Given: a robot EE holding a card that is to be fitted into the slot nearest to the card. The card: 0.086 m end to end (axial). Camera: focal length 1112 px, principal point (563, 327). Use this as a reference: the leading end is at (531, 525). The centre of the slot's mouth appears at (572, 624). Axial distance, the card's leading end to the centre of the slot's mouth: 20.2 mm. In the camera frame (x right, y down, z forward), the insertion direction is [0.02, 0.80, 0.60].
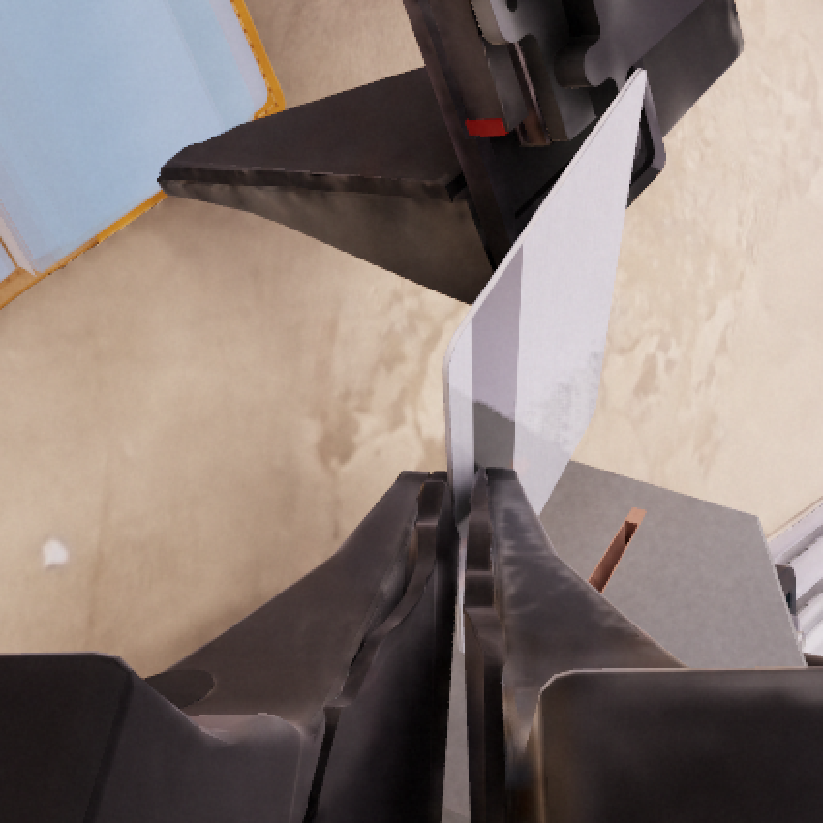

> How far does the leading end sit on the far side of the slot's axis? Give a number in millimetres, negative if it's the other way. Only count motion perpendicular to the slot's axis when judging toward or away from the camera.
6.3

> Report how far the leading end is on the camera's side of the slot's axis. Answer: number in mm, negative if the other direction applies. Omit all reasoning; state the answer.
-6.3

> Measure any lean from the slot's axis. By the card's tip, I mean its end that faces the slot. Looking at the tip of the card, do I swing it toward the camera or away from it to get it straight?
Toward

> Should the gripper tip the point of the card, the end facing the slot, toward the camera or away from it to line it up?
Toward the camera

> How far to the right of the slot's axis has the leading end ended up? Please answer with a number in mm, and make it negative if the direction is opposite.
-6.8

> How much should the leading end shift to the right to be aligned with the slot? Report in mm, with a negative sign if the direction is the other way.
6.8

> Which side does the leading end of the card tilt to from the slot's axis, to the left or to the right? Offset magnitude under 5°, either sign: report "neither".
neither
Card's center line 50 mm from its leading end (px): (543, 364)
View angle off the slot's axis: 38°
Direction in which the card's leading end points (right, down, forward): [-0.06, 0.60, 0.79]
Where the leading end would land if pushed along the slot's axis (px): (535, 599)
